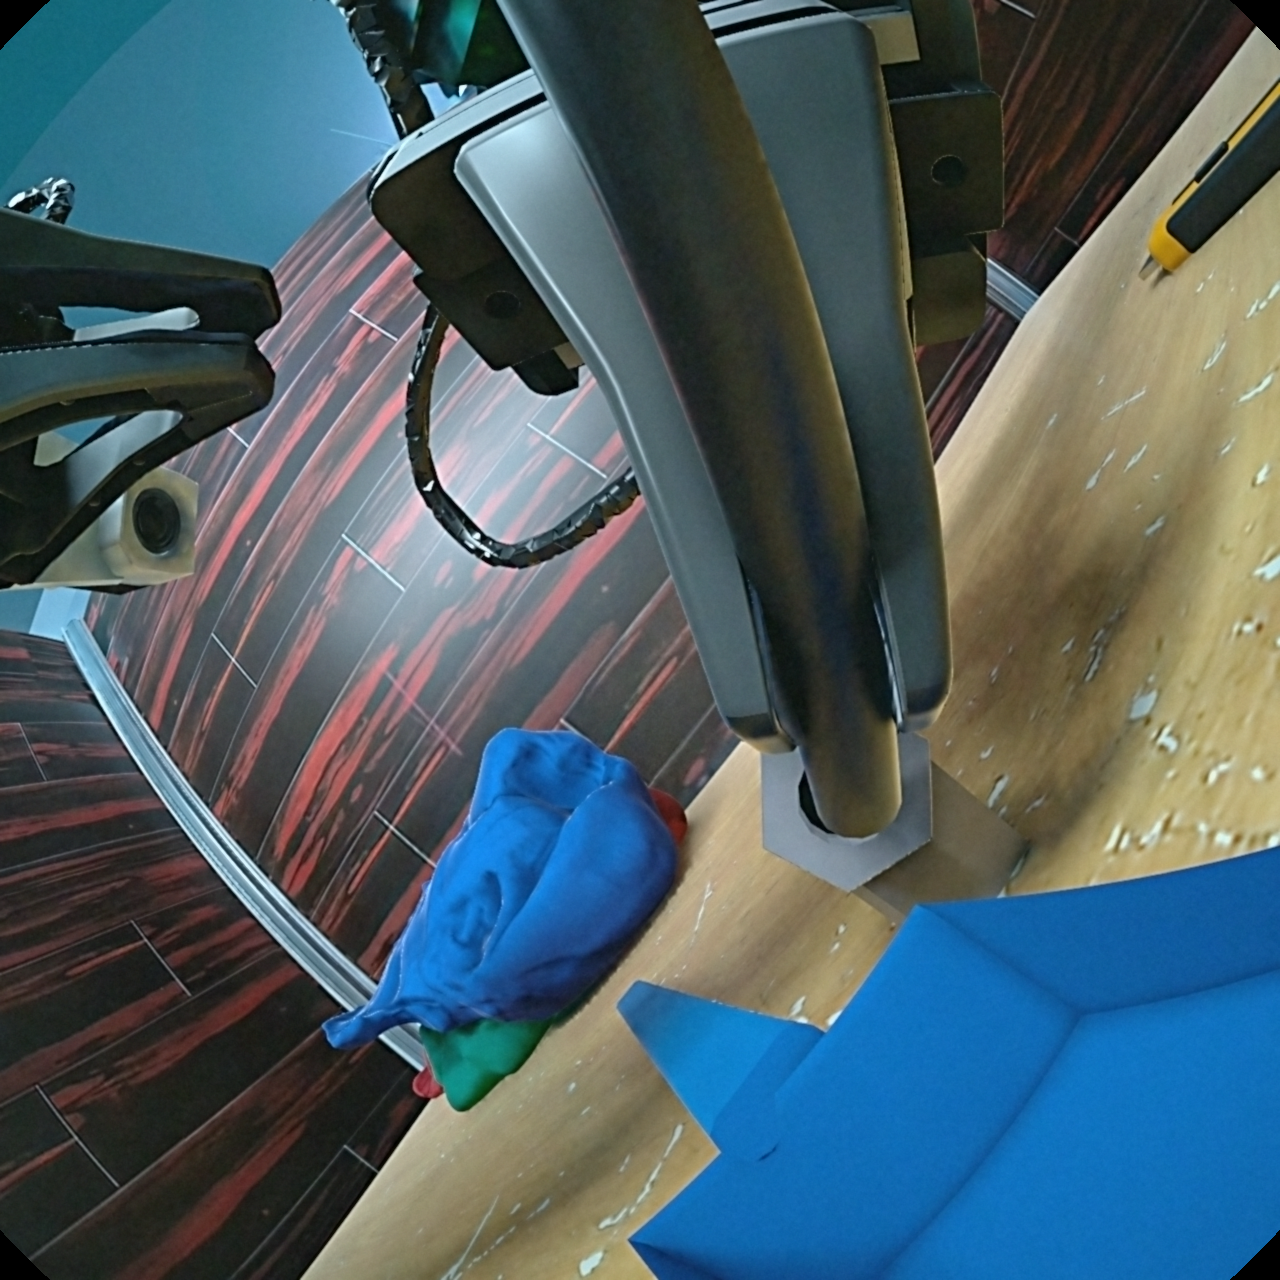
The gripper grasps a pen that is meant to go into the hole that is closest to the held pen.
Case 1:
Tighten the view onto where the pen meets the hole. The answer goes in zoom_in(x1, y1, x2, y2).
zoom_in(530, 490, 1160, 1120)
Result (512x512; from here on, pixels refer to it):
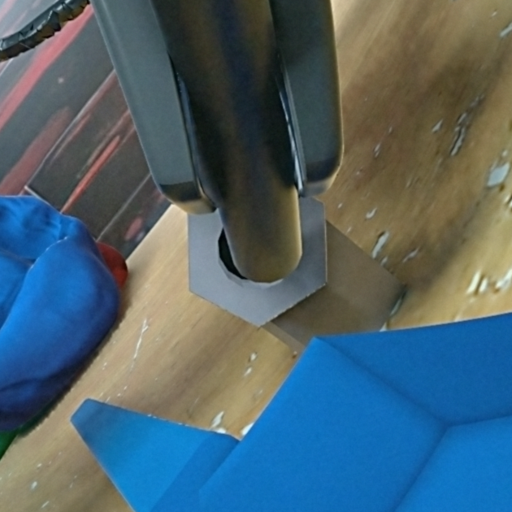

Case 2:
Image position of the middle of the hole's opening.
(258, 248)

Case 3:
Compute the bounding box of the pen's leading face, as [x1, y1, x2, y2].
[234, 227, 301, 286]

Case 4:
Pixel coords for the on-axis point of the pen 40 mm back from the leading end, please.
(222, 46)

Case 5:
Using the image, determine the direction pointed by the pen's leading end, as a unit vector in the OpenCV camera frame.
[0.37, 0.71, 0.60]

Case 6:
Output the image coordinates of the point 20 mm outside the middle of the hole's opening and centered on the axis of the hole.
(267, 257)

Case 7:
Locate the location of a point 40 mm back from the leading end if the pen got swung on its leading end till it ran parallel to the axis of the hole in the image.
(309, 297)

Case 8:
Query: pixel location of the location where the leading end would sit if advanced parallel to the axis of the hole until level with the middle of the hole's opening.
(263, 251)

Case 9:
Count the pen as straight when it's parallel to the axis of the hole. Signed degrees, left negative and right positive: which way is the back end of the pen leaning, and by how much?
-9°

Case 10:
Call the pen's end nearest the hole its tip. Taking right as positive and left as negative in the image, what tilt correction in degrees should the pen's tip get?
-9°

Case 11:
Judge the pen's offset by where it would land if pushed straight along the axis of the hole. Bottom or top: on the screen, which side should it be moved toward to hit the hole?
top

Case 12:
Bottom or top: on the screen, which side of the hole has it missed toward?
bottom

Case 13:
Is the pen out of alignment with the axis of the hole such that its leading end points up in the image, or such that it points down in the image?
down

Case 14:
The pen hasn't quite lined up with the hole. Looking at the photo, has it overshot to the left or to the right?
It has overshot to the right.
